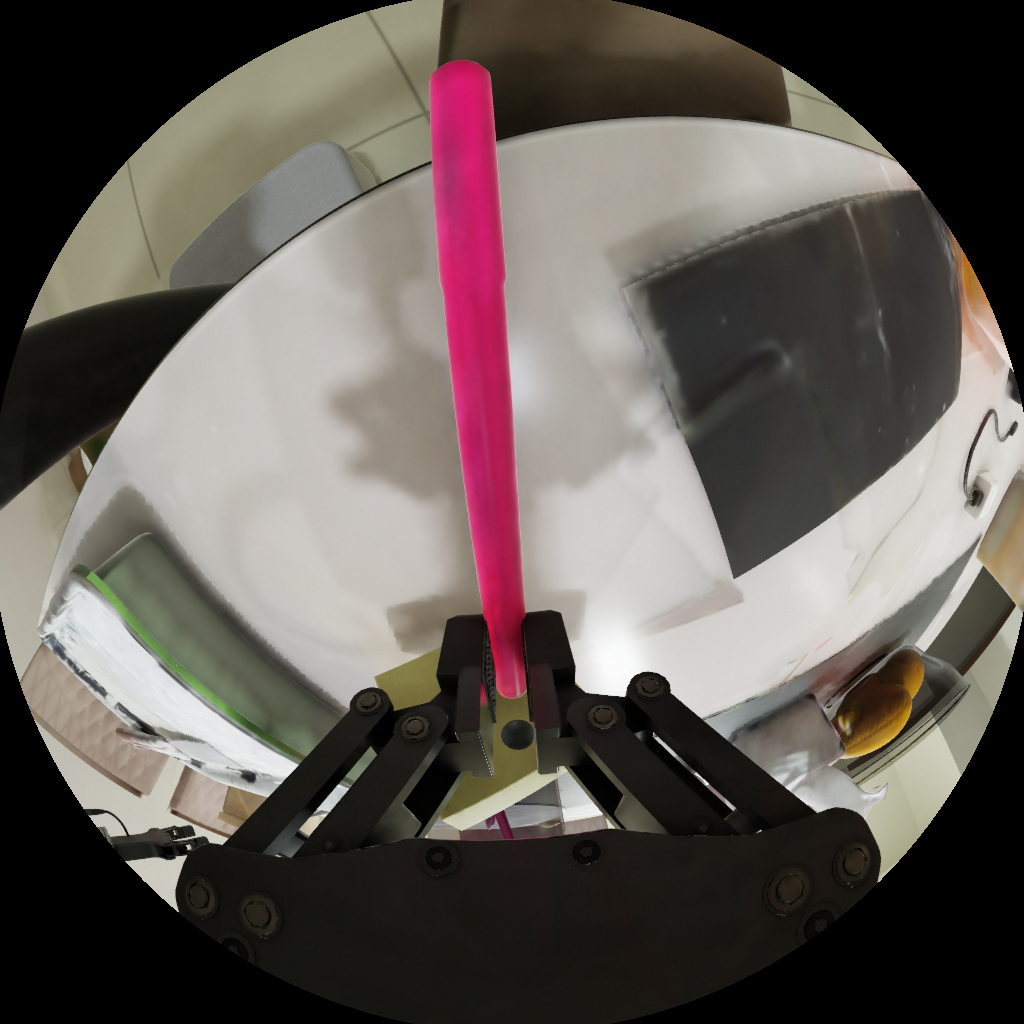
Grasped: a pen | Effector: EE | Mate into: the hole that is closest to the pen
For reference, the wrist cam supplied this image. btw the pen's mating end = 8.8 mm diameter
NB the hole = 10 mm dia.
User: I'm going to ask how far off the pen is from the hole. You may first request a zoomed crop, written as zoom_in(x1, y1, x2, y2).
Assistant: zoom_in(460, 630, 620, 790)
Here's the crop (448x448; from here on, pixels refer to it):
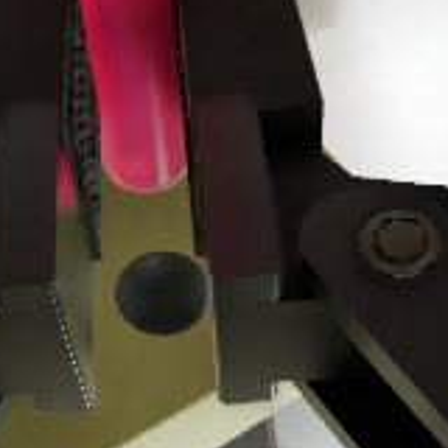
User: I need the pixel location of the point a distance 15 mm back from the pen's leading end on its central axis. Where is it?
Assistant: (137, 69)
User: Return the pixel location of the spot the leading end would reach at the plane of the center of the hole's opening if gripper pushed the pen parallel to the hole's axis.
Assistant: (161, 262)
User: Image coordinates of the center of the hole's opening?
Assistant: (163, 292)
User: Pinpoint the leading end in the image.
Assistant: (148, 164)
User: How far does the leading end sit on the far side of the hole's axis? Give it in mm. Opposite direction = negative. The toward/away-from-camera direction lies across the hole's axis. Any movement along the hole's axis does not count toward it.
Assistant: 3.9
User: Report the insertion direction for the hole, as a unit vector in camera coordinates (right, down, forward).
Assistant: [0.06, 0.83, 0.56]
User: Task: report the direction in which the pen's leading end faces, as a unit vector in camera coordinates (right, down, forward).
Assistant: [0.06, 0.88, 0.48]
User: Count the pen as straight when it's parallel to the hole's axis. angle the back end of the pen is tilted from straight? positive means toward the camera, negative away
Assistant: -5°
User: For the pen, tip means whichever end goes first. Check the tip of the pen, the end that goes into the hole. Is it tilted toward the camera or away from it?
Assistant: Toward the camera
